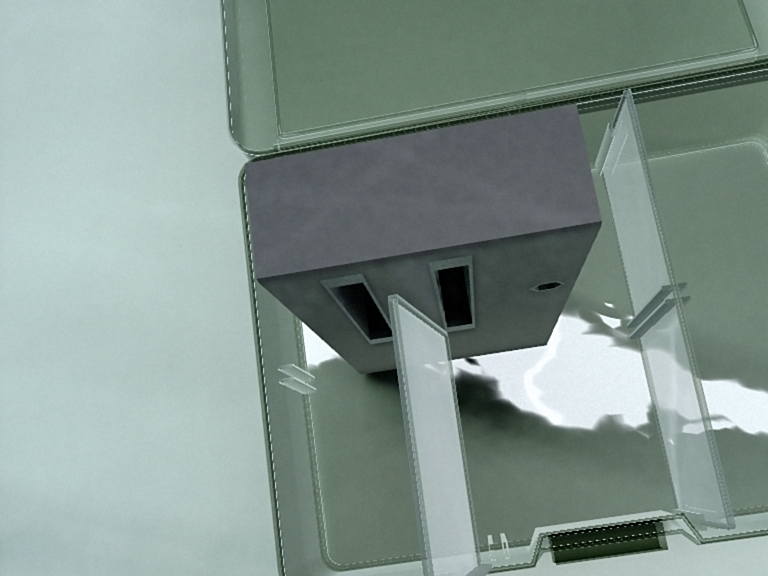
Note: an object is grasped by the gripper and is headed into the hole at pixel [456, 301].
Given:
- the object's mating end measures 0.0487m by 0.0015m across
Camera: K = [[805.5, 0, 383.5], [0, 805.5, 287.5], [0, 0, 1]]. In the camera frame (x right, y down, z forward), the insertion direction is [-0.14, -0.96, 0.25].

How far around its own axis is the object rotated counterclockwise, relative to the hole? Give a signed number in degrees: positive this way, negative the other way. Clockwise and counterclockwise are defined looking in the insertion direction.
9
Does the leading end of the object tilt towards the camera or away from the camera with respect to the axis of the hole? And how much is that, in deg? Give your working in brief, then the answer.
If it were straight, the object would be seen about 78° from end-on
It's seen about 79° from end-on
Its rear end leans 79 - 78 = 1° away from the camera, so its leading end points towards the camera
Final answer: 1° towards
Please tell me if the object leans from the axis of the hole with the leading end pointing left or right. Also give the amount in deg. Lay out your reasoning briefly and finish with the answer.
Leading end at (421, 316)
30 mm back along its center line: (442, 463)
If it were straight, that would be at (444, 463)
The difference has a component of 2.1 px left
At about 5.07 px/mm, that's 2.1 / 5.07 = 0.4 mm
Its rear end leans asin(0.4 / 30) = 1° that way, so its leading end points right
Final answer: 1° right
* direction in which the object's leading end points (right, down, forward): [-0.12, -0.96, 0.24]
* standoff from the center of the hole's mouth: 2.0 mm
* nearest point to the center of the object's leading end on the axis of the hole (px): (457, 310)
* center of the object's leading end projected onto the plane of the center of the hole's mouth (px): (420, 306)
